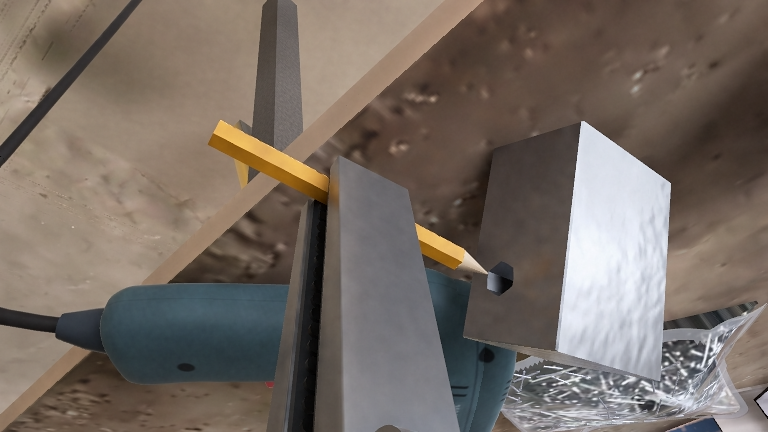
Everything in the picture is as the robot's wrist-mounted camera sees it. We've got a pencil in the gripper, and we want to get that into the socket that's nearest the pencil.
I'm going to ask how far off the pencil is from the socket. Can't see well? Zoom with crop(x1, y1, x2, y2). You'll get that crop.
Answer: crop(400, 210, 550, 360)
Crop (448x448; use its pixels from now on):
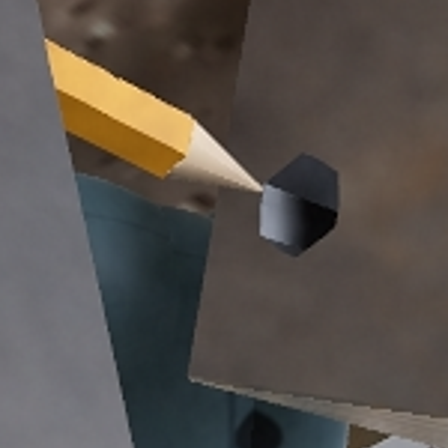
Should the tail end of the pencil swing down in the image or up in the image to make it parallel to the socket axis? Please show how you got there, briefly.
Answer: Leading end at (260, 190)
20 mm back along its center line: (107, 111)
If it were straight, that would be at (115, 135)
The difference has a component of 20.3 px up in the image
At about 10.28 px/mm, that's 20.3 / 10.28 = 2.0 mm
Its tail end leans asin(2.0 / 20) = 6° that way, so its leading end points down in the image
Answer: down
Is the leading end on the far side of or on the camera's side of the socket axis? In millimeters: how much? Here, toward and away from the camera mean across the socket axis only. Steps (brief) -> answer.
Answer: Leading end at (260, 190), socket at (299, 204)
Gap along the axis ≈ 4.2 mm
Pushed straight in, it lands at (288, 200)
Its miss has a component of 11.2 px away from the camera
Scale that way ≈ 7.05 px/mm
Offset = 11.2 / 7.05 = 1.6 mm
Answer: 1.6 mm to the far side
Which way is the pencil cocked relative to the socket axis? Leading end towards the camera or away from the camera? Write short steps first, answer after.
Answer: If it were straight, the pencil would be seen about 46° from end-on
It's seen about 55° from end-on
Its tail end leans 55 - 46 = 9° away from the camera, so its leading end points towards the camera
Answer: towards
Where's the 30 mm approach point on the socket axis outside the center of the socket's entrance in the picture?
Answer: (79, 121)
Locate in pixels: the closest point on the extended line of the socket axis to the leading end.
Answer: (270, 194)
